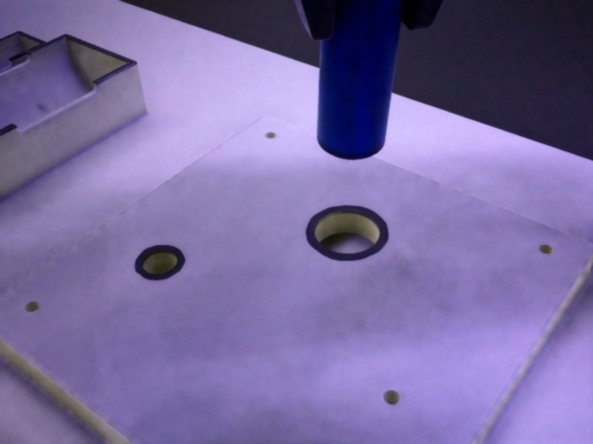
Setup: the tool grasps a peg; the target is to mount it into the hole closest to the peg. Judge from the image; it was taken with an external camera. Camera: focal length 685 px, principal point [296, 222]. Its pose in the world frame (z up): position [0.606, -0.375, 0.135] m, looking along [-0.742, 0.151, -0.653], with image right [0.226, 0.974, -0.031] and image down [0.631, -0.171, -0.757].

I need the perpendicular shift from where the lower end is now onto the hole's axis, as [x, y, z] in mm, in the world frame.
[-1.6, 0.1, 0.0]
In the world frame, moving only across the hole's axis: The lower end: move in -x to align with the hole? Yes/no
yes
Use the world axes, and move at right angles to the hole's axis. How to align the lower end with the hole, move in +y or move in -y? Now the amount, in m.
+y, 0.0001 m
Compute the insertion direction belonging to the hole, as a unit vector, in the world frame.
[0.00, 0.00, -1.00]
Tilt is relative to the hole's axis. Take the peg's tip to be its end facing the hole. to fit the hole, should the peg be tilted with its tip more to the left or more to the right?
right
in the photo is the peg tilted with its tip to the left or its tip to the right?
left
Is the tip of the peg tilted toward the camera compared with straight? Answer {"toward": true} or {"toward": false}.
{"toward": false}
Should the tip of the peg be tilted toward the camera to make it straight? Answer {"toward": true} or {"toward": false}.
{"toward": true}
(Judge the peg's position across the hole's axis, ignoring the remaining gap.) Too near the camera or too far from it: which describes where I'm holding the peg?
Too near the camera.
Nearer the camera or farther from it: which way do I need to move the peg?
Farther from it.
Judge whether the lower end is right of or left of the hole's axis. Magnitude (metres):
right, 0.0004 m
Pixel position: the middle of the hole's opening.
[347, 231]
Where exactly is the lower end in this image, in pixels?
[350, 138]
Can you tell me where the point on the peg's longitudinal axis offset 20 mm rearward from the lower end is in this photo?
[357, 65]
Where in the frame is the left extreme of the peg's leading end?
[316, 136]
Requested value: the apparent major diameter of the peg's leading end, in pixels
69 px
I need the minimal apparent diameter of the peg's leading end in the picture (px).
44 px
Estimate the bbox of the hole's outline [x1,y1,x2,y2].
[314, 210, 379, 253]
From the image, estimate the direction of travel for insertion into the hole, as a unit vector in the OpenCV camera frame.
[0.03, 0.76, 0.65]
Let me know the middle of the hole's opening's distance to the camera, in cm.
18.1 cm
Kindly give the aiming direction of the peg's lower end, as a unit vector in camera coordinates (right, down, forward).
[-0.01, 0.69, 0.73]
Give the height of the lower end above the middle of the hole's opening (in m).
0.0304 m
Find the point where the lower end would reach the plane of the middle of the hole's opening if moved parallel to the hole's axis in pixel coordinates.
[348, 235]
